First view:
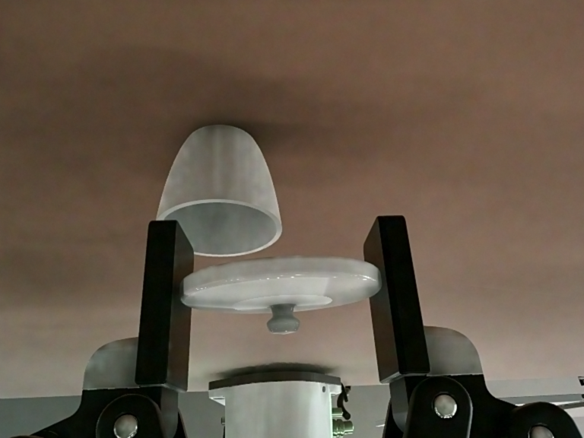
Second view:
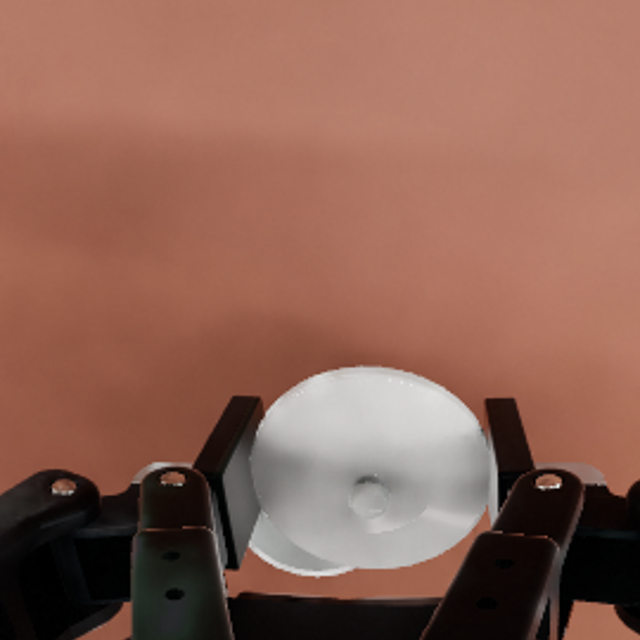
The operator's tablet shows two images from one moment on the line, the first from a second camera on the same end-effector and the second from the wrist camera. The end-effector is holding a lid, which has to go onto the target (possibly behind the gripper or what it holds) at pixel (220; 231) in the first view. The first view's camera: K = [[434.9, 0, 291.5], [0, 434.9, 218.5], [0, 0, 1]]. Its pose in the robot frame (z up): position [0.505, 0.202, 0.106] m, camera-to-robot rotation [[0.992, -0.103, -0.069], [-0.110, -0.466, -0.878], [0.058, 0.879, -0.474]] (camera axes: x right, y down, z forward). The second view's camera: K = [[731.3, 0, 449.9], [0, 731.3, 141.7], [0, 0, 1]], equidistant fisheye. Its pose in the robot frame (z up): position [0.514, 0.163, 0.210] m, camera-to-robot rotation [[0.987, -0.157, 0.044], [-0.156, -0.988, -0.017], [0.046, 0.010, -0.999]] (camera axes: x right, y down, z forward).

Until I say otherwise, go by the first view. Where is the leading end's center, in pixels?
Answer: (280, 280)

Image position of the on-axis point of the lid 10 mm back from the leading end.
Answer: (283, 319)

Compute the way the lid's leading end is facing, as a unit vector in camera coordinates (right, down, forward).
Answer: [-0.07, -0.94, 0.34]

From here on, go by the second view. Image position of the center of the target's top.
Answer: (308, 511)

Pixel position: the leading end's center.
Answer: (371, 469)

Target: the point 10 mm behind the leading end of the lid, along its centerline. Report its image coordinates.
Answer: (370, 497)

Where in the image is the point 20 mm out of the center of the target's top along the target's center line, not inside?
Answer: (298, 550)

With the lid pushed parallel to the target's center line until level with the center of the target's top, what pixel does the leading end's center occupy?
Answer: (378, 419)

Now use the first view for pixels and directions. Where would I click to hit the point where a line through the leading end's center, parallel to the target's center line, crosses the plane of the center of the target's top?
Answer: (276, 187)

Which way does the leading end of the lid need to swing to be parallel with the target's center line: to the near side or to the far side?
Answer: Far side

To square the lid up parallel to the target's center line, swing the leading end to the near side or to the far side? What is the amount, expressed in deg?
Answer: 8° to the far side

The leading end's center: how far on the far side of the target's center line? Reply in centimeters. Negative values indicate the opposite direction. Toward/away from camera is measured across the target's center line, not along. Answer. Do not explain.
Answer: -2.80

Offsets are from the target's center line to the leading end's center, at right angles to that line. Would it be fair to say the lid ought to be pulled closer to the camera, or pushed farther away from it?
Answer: pushed

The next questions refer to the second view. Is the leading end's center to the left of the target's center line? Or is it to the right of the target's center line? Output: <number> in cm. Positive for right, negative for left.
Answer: 1.23

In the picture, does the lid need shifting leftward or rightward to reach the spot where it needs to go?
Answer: It needs shifting leftward.
